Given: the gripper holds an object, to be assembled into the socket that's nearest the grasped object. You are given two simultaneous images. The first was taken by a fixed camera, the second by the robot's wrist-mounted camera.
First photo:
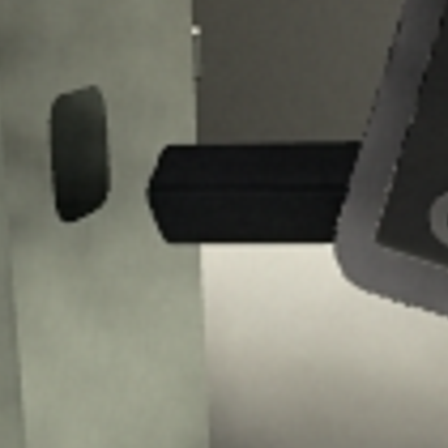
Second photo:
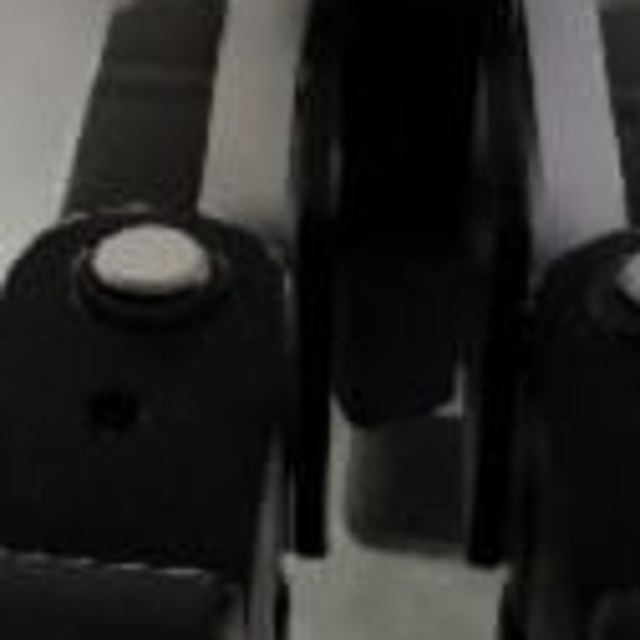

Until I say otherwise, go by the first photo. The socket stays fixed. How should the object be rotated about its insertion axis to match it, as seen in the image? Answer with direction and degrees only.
clockwise 29 degrees

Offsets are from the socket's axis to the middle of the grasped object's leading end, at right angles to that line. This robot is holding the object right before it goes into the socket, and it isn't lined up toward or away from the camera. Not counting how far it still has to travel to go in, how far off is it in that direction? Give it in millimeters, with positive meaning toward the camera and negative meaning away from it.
-5.6 mm

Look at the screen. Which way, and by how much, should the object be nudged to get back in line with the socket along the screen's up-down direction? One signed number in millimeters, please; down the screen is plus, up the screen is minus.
-3.9 mm

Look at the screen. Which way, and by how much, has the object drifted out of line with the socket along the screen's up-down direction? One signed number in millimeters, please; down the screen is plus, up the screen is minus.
+3.9 mm

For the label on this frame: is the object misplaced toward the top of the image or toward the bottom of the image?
Bottom

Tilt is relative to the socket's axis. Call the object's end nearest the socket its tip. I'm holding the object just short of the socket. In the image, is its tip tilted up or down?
Down

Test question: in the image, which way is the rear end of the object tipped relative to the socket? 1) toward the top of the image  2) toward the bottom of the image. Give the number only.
1

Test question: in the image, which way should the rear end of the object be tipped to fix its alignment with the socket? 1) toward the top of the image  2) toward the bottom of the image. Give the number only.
2

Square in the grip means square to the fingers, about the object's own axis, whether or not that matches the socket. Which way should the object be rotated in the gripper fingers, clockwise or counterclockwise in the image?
Clockwise

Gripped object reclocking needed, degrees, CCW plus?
-23°
